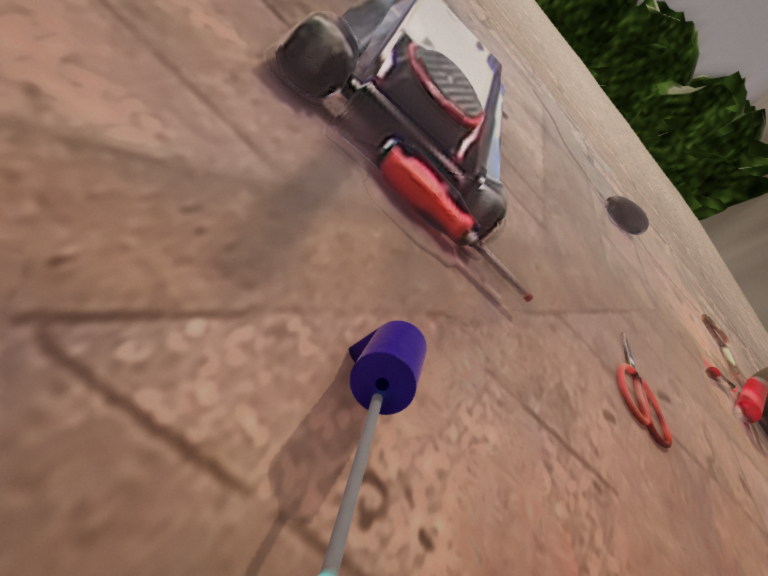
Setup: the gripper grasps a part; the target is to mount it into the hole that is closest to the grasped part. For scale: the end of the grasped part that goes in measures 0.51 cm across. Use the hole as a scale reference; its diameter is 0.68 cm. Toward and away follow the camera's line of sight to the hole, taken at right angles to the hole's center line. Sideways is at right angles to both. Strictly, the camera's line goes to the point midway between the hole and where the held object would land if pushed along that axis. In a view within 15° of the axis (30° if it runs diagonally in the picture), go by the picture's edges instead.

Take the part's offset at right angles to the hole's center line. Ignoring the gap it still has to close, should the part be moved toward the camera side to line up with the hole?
Yes
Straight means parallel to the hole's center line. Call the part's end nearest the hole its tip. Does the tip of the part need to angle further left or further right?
Further right
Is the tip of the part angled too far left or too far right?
Too far left
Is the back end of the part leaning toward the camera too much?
No
